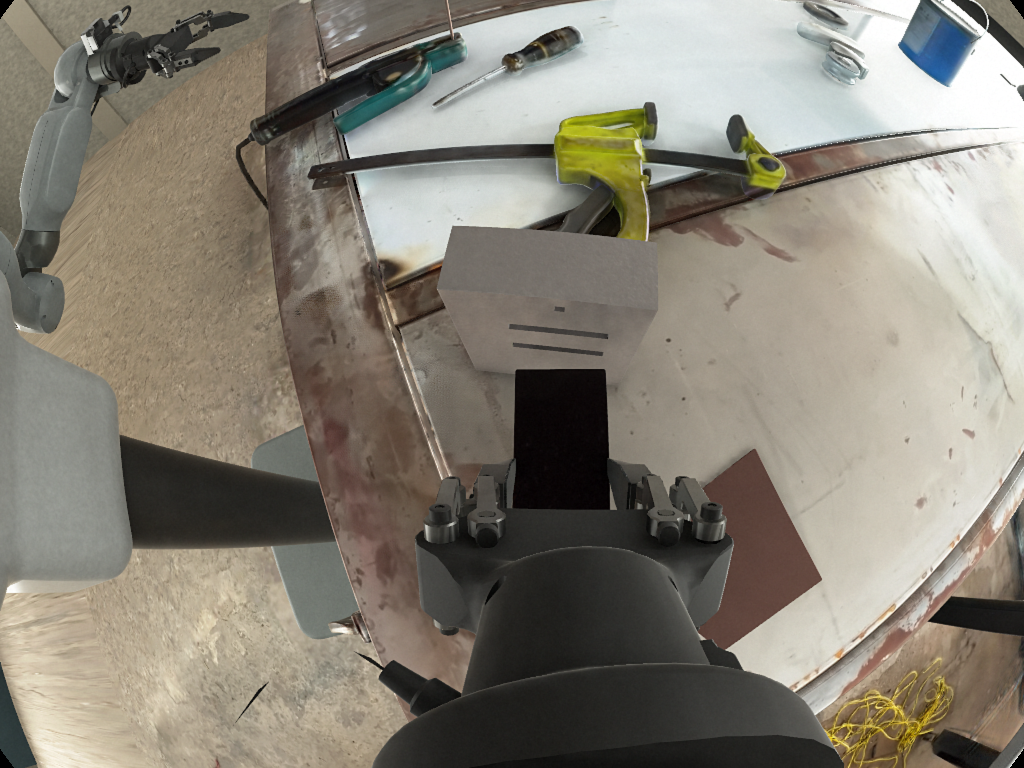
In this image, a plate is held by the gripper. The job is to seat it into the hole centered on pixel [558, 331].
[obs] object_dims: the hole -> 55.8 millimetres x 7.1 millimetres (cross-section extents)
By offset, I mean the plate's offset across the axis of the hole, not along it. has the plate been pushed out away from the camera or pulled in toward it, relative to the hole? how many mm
pushed out away from the camera, 16 mm
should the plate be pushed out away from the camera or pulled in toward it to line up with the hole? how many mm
pulled in toward the camera, 16 mm
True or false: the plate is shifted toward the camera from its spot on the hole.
False
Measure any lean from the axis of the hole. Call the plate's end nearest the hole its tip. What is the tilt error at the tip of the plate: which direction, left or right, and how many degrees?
Left, 7°
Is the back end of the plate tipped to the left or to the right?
right
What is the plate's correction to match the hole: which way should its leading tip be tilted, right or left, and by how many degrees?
Right, 7 degrees
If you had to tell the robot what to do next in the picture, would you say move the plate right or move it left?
I'd say move it left.
